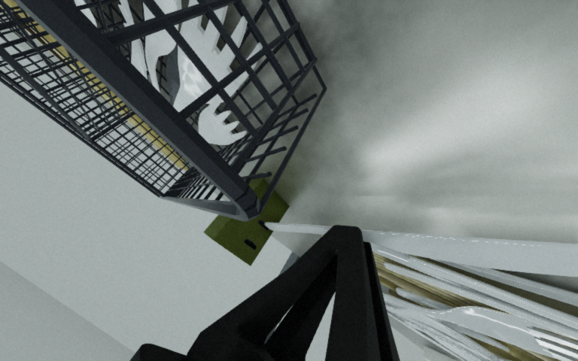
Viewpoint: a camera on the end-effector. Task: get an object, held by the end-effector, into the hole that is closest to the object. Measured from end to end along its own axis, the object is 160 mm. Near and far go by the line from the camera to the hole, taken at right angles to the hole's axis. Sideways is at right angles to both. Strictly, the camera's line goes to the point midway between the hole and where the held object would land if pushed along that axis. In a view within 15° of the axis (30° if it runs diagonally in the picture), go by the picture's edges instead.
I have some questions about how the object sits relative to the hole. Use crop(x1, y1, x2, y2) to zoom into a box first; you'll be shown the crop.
crop(210, 180, 310, 280)
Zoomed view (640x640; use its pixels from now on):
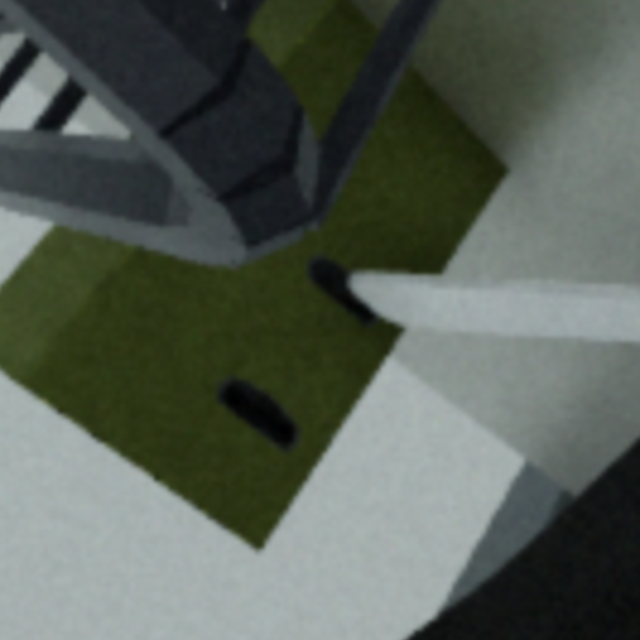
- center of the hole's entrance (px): [346, 289]
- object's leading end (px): [367, 297]
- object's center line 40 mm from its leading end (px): [589, 324]
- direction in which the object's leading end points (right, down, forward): [-0.68, 0.12, 0.72]
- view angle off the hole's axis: 32°
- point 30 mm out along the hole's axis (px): [478, 329]
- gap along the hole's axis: 6.0 mm
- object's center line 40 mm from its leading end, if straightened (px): [569, 359]
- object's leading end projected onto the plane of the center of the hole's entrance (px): [343, 290]
